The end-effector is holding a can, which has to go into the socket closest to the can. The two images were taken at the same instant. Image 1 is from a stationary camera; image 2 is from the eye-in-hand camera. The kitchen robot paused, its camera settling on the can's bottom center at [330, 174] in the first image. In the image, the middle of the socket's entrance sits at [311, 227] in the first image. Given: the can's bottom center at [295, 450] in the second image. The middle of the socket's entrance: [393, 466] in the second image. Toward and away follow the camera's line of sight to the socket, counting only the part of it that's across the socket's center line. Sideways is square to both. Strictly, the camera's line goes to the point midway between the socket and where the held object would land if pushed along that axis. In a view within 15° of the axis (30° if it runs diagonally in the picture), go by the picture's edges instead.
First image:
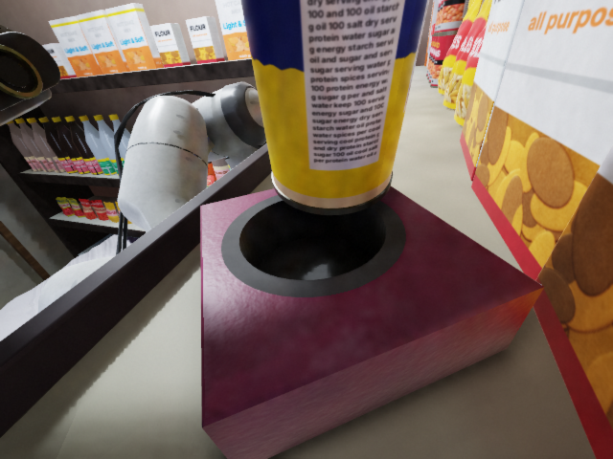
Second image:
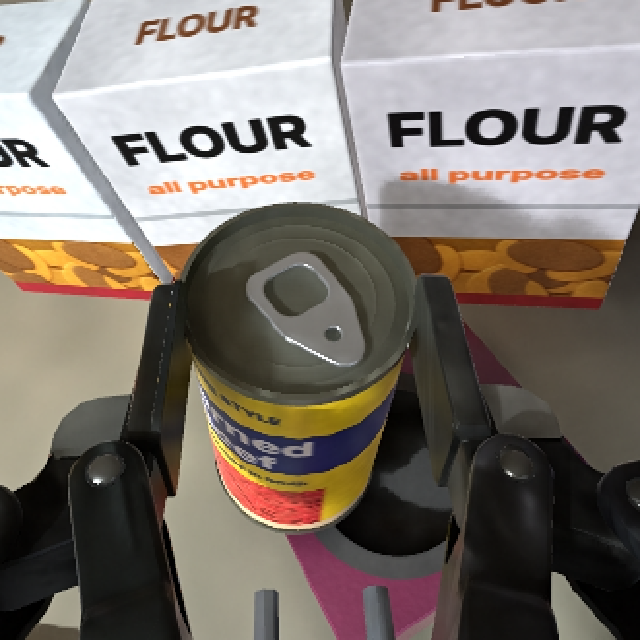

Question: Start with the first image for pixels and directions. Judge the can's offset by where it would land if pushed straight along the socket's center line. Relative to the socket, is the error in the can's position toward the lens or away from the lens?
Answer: Away from the lens
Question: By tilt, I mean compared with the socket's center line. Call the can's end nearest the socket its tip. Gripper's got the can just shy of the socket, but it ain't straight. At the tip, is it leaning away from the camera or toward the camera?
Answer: Away
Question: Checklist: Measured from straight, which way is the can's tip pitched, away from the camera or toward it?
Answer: The tip is pitched 12.7° away from the camera.
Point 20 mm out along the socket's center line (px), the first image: [306, 178]
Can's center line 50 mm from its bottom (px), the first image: [332, 41]
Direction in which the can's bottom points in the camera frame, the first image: [0.06, 0.67, 0.74]
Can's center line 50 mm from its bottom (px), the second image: [296, 379]
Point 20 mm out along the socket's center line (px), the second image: [387, 447]
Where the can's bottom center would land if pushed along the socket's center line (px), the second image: [299, 457]
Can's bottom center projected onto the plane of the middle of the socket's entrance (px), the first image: [331, 189]
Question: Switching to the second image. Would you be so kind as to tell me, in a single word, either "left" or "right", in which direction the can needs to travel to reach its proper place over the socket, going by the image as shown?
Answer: right
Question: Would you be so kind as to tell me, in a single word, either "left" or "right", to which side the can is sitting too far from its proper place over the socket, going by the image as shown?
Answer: left
